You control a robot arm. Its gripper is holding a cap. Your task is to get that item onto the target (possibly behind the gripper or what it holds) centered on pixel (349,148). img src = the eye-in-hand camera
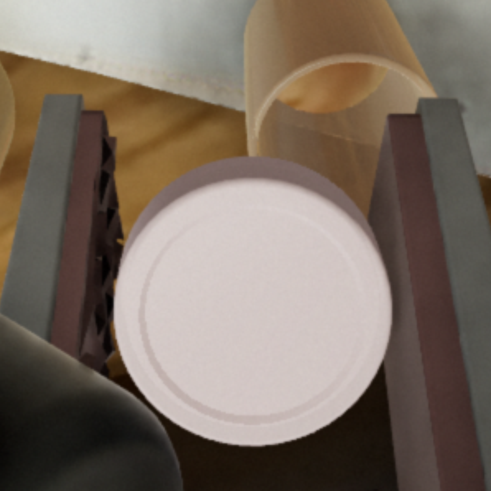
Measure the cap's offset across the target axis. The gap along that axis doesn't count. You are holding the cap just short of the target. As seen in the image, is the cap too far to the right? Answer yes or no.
No

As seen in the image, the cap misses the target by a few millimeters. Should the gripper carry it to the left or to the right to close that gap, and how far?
To the right, 11.6 mm

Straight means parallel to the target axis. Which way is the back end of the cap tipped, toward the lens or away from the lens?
Toward the lens

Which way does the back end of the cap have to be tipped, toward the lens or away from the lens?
Away from the lens

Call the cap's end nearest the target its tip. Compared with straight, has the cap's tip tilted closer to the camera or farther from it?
Farther from the camera.

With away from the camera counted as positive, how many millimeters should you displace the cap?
-1.7 mm

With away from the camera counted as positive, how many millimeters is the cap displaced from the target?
1.7 mm

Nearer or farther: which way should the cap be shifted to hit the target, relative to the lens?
Nearer
